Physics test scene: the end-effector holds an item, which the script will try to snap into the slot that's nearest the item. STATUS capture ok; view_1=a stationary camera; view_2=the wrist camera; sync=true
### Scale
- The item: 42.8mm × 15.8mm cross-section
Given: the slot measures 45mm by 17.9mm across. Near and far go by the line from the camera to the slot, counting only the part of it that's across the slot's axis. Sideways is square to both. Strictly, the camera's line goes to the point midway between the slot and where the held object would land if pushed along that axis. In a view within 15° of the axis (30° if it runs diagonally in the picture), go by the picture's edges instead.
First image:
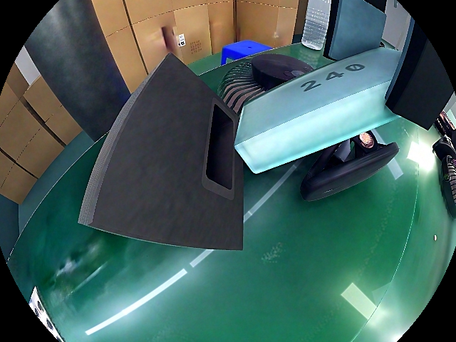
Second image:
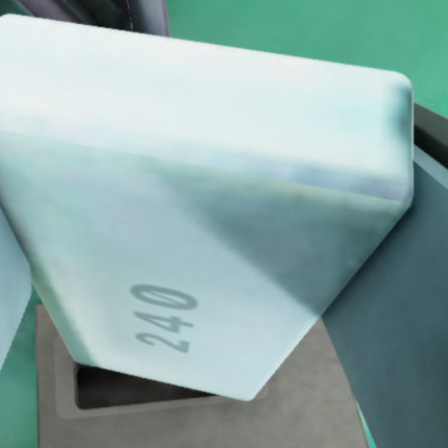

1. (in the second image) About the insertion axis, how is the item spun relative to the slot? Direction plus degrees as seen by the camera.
CW 19°
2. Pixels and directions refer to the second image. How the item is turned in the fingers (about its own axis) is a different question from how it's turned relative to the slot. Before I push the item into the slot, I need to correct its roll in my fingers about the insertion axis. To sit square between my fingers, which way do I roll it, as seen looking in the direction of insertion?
Counterclockwise
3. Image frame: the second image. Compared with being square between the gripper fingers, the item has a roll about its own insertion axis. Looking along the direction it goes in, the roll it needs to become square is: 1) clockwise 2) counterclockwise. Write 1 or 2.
2
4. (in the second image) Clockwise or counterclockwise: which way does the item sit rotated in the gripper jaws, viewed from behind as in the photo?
Clockwise
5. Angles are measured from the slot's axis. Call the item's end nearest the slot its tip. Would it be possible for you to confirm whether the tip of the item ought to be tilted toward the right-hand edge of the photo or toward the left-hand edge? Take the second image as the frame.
It ought to be tilted toward the left-hand edge.
